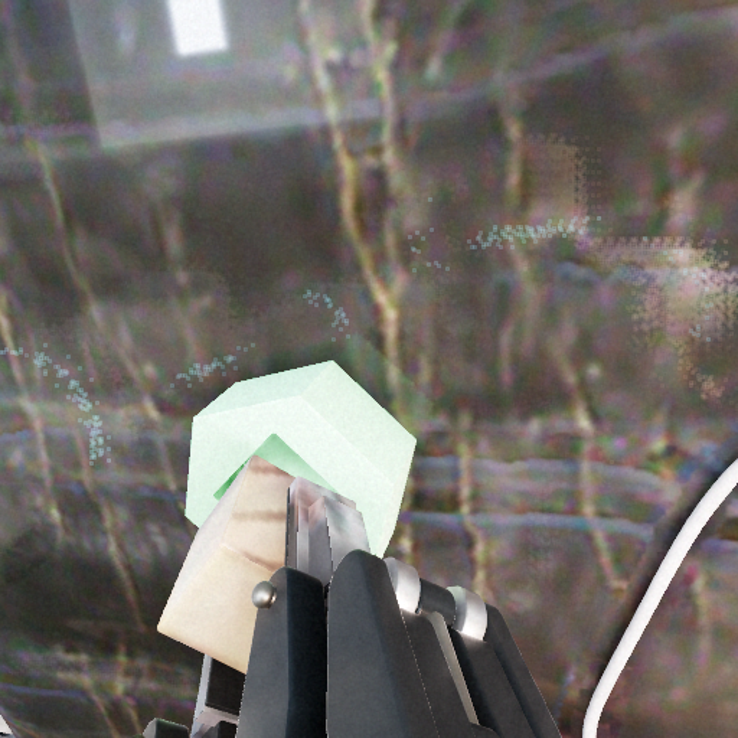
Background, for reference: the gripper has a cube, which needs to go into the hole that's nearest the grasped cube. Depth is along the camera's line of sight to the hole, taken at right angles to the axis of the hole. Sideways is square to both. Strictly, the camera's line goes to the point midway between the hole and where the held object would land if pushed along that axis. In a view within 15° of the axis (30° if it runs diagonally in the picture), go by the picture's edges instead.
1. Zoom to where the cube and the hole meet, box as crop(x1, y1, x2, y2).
crop(120, 360, 490, 730)
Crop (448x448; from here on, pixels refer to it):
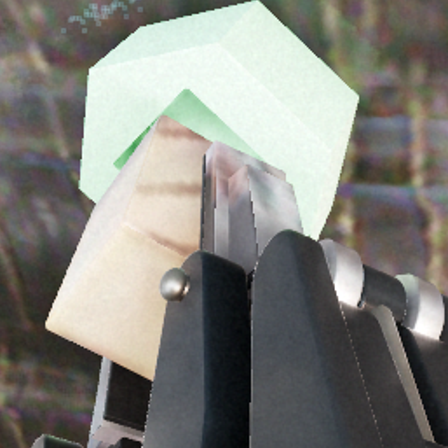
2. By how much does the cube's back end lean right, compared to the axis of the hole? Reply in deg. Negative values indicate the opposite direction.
+14
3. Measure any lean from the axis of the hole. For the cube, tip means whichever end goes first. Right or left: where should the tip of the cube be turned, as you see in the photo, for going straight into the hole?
right
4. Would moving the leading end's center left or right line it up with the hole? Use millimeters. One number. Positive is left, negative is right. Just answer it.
+1.1
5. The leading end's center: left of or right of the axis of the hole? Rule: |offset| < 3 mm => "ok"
ok
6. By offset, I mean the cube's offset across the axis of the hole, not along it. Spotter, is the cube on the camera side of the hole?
Yes
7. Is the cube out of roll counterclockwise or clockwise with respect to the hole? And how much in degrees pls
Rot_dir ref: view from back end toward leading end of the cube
6 deg counterclockwise
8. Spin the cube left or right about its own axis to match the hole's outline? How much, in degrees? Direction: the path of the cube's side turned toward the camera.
6 deg right
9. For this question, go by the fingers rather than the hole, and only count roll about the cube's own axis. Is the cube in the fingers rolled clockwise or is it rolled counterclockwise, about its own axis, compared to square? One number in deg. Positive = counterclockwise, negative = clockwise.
0
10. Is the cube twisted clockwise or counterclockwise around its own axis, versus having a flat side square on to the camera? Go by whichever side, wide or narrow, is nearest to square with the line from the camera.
Clockwise
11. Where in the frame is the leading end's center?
(186, 193)
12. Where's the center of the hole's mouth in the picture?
(196, 172)
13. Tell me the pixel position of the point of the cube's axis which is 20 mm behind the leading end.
(168, 259)
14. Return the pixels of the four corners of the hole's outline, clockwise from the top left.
(186, 86), (286, 180), (205, 250), (111, 164)
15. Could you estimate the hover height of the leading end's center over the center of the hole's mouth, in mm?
22.9
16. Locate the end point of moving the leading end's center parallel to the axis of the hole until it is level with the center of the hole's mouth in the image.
(226, 139)
